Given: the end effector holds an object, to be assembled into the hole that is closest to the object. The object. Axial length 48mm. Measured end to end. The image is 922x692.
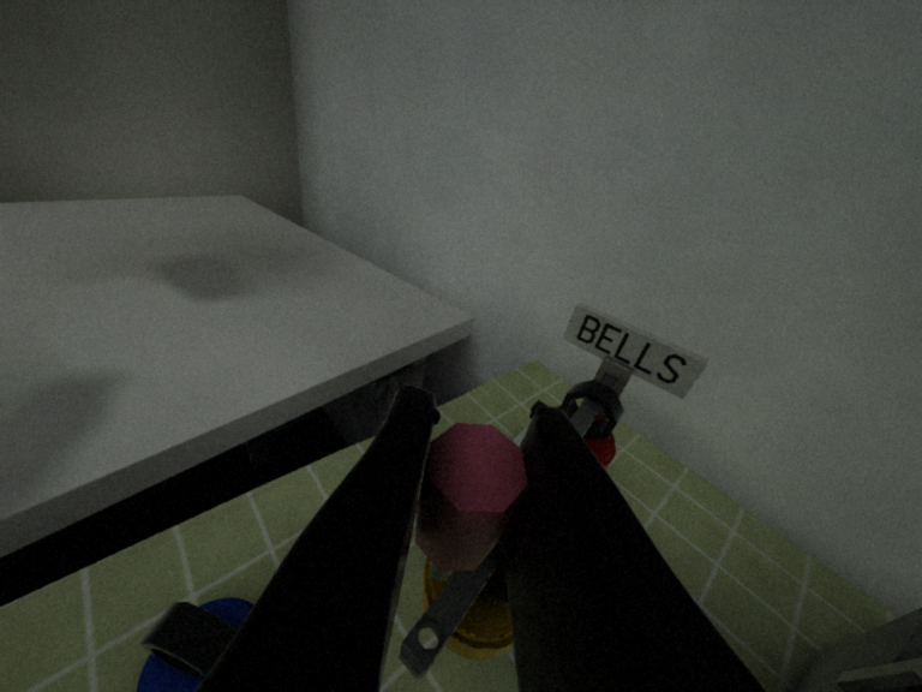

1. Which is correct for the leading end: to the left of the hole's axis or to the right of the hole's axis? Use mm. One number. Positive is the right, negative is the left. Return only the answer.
-2.6

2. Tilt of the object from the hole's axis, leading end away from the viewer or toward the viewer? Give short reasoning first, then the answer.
If it were straight, the object would be seen about 23° from end-on
It's seen about 19° from end-on
Its top leans 23 - 19 = 4° toward the viewer, so its leading end points away from the viewer
=> Away
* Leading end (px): (437, 575)
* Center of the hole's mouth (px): (429, 633)

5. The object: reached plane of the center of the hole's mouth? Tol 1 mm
No
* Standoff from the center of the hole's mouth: 28.8 mm
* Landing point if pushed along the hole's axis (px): (423, 621)
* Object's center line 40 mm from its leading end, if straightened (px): (469, 472)
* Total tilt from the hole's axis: 5°
